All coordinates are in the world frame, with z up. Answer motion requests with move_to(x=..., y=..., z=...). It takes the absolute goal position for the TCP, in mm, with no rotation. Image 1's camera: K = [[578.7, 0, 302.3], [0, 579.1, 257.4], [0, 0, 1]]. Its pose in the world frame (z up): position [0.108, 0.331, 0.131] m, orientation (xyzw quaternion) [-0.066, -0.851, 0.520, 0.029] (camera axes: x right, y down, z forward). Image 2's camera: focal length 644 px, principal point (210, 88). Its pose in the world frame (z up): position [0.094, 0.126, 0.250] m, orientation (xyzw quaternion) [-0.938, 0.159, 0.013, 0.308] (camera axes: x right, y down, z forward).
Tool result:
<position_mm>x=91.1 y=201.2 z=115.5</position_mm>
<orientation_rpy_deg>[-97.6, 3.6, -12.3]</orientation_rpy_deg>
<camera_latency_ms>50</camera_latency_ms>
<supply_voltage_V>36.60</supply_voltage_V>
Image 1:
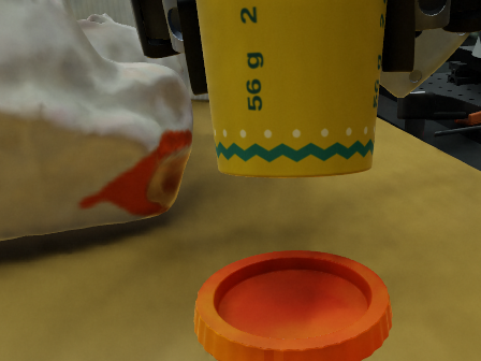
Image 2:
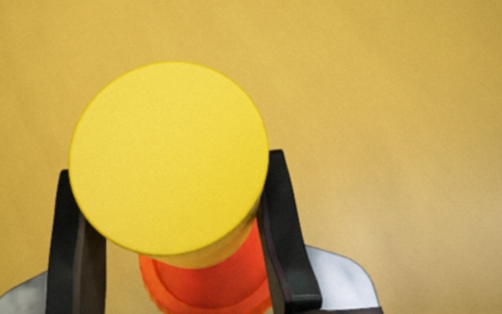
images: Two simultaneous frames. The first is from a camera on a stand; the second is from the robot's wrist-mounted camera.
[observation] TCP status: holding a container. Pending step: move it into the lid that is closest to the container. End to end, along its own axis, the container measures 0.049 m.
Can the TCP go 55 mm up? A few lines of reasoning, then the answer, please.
Now at x=91.1 y=201.2 z=115.5
Move by x=0.0 y=0.0 z=55.0
x: 91.1 + 0.0 = 91.1
y: 201.2 + 0.0 = 201.2
z: 115.5 + 55.0 = 170.5
Answer: move_to(x=91.1, y=201.2, z=170.5)

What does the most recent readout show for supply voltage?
36.60 V

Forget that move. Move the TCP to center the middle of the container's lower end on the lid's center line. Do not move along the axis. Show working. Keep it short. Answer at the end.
Now at x=91.1 y=201.2 z=115.5
Move by x=1.5 y=0.5 z=0.0
x: 91.1 + 1.5 = 92.6
y: 201.2 + 0.5 = 201.7
z: 115.5 + 0.0 = 115.5
Answer: move_to(x=92.6, y=201.7, z=115.5)
